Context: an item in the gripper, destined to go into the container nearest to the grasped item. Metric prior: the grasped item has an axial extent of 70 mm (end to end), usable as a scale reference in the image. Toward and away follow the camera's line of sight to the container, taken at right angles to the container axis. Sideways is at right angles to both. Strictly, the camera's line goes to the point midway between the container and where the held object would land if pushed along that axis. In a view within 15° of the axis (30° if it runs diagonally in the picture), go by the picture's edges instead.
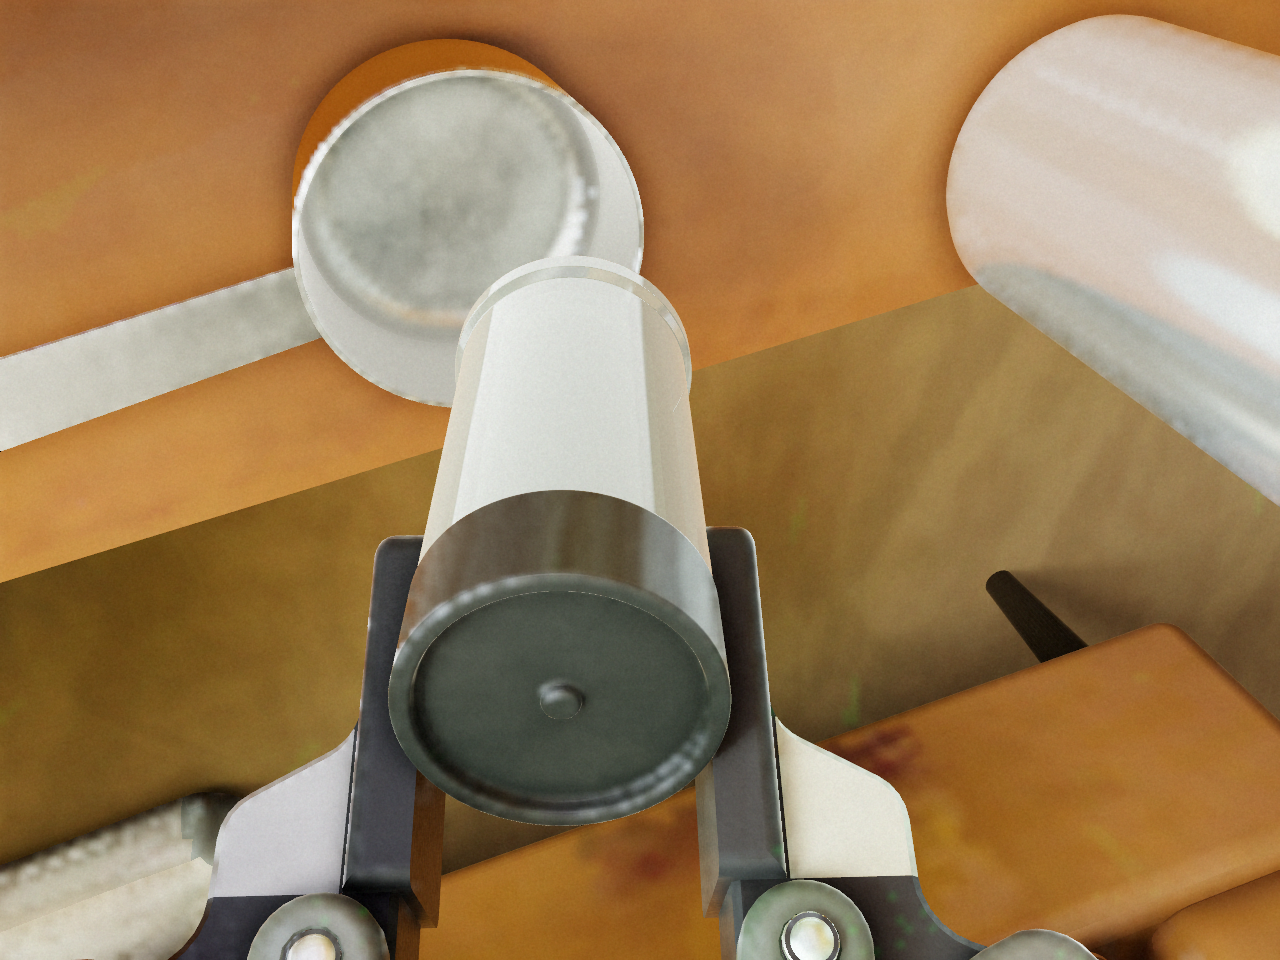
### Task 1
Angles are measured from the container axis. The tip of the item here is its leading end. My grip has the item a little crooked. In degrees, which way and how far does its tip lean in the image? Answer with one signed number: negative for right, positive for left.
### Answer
-14°

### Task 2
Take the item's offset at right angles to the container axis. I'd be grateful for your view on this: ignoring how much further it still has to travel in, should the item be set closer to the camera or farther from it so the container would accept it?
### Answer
closer

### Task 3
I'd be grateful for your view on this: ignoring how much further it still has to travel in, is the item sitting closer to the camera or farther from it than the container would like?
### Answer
farther

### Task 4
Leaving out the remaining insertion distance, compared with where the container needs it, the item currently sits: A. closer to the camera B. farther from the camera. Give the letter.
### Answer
B

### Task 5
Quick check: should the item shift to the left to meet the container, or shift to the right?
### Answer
It should shift to the left.

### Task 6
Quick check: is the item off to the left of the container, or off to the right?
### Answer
It's off to the right.
